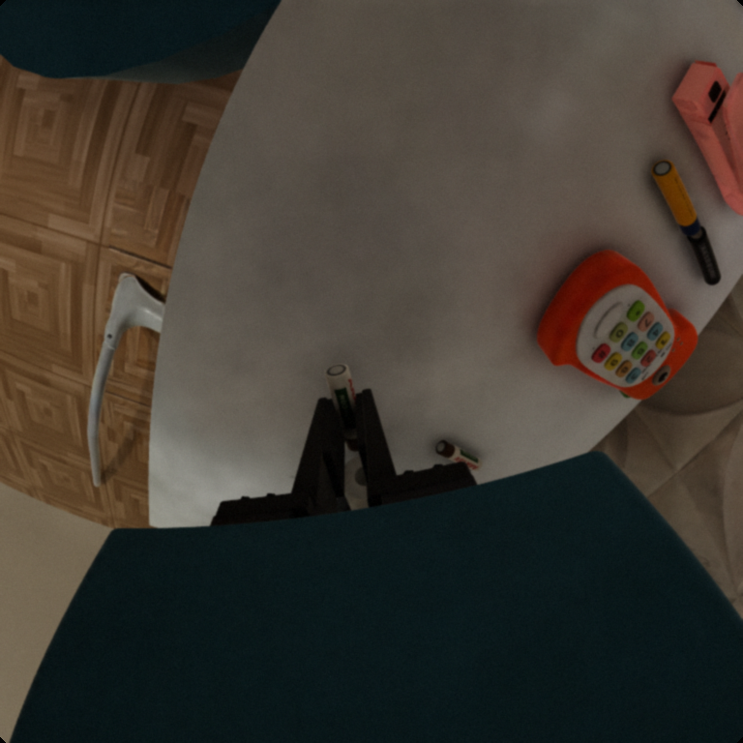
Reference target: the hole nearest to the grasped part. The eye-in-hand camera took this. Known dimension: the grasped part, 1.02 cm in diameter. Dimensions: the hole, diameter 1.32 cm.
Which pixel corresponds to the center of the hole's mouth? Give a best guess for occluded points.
(366, 475)

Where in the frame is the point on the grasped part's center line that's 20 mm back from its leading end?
(348, 415)

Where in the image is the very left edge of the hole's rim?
(354, 479)

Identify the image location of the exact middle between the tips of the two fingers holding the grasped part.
(349, 416)

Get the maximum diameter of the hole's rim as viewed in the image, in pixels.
25

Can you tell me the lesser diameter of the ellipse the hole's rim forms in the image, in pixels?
20

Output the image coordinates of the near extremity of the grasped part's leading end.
(359, 452)

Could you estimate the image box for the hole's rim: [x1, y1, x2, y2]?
[354, 465, 378, 486]

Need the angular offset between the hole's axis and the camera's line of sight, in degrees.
34

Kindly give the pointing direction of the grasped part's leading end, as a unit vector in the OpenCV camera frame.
[0.17, 0.82, 0.54]

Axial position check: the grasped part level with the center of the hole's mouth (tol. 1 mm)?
no

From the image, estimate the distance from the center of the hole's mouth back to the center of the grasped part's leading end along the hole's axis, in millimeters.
26

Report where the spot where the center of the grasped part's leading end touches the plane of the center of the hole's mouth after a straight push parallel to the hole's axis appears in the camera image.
(366, 475)

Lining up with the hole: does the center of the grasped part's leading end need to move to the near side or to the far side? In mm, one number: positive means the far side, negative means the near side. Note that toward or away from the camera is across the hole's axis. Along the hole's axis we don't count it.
0

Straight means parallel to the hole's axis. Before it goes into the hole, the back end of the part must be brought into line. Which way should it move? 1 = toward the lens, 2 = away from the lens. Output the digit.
1

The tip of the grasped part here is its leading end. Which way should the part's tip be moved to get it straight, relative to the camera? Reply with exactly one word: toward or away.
away
